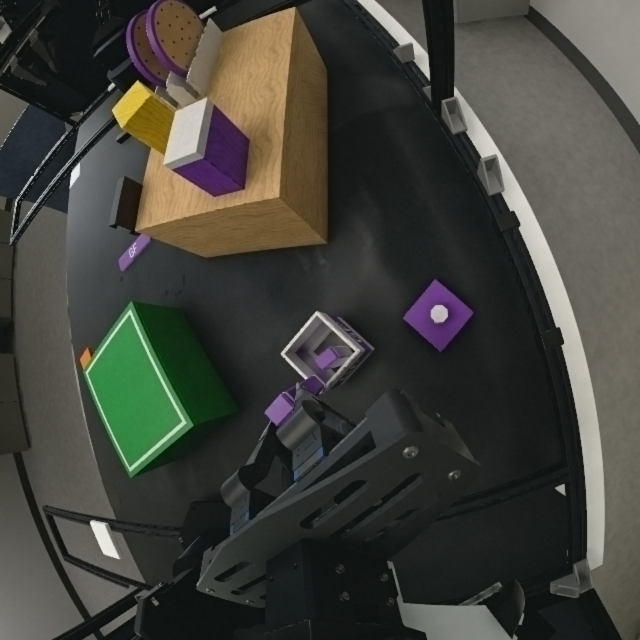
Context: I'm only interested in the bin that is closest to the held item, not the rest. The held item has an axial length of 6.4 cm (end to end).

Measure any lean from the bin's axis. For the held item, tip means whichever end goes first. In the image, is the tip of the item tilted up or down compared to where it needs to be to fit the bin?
up

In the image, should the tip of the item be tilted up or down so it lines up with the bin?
down

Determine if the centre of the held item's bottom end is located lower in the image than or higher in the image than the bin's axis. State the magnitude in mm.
Lower, 26 mm

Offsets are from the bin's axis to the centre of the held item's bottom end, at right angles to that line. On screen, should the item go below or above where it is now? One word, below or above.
above

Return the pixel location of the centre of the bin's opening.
(318, 352)

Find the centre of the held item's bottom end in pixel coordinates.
(313, 387)

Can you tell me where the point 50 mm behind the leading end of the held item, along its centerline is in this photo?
(288, 404)

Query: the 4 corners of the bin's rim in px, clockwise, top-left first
(316, 315), (355, 351), (320, 390), (284, 353)

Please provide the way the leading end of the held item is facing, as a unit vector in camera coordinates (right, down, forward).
[0.31, -0.03, 0.95]

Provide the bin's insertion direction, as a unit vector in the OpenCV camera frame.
[0.31, 0.07, 0.95]

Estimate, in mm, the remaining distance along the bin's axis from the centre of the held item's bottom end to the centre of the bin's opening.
Unclear at this size: roughly 0 to 20 mm. A closer look would help.

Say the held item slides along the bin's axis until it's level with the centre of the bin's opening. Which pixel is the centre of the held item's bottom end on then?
(319, 385)

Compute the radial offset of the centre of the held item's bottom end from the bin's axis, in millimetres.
27 mm
